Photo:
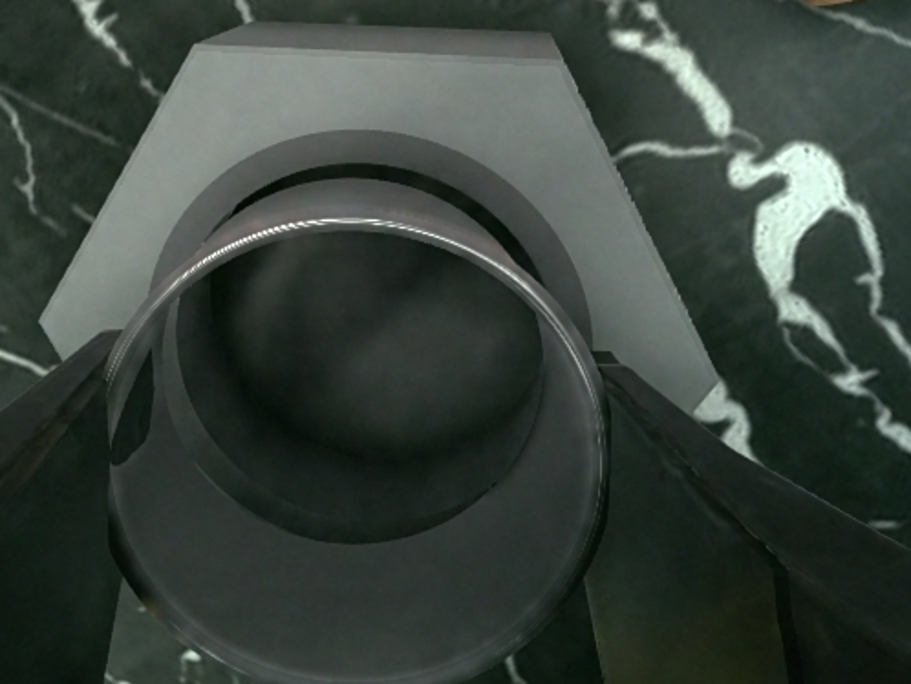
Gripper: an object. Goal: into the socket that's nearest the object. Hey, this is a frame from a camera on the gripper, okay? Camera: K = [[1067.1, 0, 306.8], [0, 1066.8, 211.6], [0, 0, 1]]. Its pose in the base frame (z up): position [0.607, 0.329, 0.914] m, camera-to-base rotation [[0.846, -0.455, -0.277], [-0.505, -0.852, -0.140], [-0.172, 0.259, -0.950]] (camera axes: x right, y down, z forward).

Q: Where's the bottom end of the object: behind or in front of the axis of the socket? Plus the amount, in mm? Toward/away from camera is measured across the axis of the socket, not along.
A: In front, 0.2 mm

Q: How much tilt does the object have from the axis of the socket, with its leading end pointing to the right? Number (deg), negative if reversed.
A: -5.8

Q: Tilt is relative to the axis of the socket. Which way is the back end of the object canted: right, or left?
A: It's canted right.

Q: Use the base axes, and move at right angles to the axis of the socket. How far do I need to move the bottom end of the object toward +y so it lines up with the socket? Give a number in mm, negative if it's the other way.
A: -0.6

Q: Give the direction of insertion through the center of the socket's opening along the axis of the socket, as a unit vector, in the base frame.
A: [0.00, 0.00, -1.00]

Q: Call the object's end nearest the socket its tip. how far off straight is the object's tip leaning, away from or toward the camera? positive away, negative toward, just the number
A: +6.1°

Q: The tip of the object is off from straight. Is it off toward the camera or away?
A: away

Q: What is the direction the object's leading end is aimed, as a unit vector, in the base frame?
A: [-0.15, 0.00, -0.99]

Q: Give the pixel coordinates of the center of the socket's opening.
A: [361, 350]

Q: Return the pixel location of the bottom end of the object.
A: [350, 368]

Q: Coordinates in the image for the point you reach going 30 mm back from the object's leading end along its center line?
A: [349, 452]

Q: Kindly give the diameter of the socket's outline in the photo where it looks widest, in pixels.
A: 386 px

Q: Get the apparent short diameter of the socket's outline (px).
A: 353 px

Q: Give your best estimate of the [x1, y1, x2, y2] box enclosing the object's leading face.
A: [160, 178, 545, 546]

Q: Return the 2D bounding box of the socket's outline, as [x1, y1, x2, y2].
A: [176, 163, 557, 521]

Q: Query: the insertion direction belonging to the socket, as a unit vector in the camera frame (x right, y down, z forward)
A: [0.17, -0.26, 0.95]

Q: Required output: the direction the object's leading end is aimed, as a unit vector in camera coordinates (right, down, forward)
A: [0.05, -0.19, 0.98]

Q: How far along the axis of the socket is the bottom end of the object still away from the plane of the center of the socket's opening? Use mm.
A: 7.9 mm

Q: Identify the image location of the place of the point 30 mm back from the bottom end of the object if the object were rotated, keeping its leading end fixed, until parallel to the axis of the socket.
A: [317, 467]

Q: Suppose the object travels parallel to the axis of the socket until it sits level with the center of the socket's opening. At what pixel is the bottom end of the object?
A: [357, 348]
